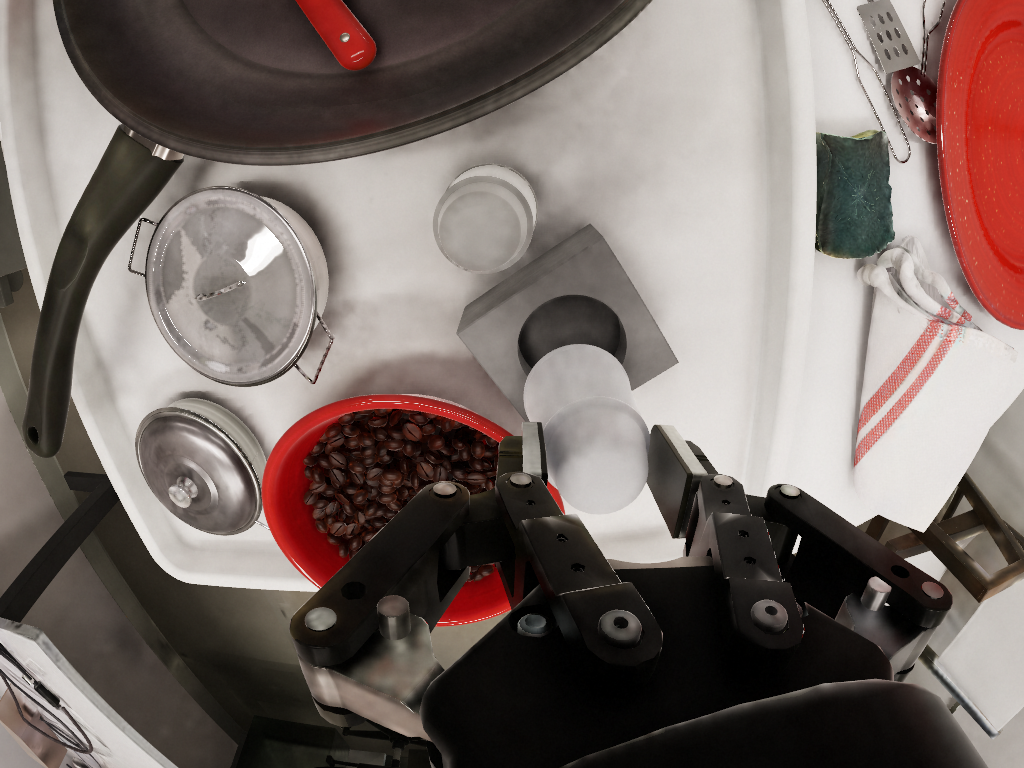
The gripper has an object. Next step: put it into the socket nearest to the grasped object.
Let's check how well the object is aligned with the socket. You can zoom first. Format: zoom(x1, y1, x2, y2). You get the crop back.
zoom(420, 230, 780, 590)
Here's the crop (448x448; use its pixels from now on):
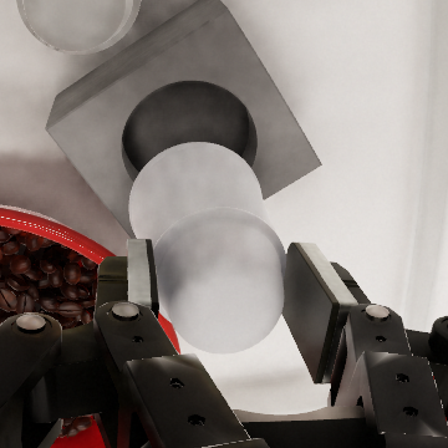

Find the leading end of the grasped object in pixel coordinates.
(195,205)

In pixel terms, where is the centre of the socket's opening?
(189,146)

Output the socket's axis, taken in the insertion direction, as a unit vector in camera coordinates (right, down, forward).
[0.01, -0.43, 0.90]

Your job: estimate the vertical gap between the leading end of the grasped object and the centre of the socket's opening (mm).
14

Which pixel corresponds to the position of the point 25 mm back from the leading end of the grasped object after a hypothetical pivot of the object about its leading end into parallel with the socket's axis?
(203,242)

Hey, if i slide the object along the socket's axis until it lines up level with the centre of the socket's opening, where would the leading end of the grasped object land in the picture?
(191,188)

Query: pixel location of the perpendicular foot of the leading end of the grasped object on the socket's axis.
(193,162)

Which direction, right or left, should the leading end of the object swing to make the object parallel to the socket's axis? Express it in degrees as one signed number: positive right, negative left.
2

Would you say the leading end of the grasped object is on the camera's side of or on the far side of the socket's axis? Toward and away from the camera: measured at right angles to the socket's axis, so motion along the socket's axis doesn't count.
Far side

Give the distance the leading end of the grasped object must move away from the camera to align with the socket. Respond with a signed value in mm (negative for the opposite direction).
-16

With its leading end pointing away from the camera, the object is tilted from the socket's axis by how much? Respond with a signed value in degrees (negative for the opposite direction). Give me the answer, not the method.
5

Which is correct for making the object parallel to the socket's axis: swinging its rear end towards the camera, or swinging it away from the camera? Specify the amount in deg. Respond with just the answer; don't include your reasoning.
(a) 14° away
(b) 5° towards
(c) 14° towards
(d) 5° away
d

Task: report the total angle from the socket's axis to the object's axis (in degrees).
5
